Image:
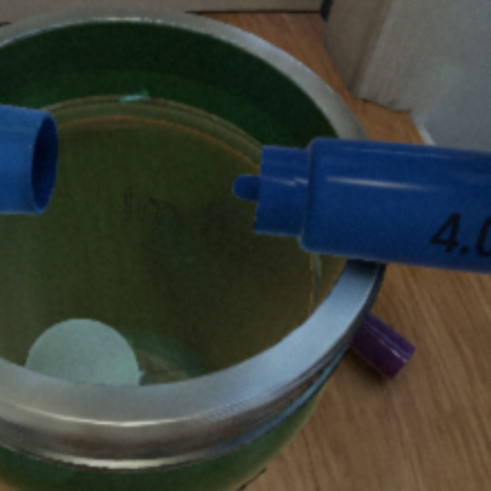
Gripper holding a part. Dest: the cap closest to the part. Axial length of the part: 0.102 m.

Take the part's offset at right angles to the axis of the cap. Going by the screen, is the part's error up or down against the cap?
The error is down on the screen.
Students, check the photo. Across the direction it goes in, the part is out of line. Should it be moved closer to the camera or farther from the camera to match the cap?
Closer
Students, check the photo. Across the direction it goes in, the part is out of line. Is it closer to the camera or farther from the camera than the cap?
Farther
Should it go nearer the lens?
Yes
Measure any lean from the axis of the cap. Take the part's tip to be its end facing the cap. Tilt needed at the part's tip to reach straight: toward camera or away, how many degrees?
Toward, 5.3°
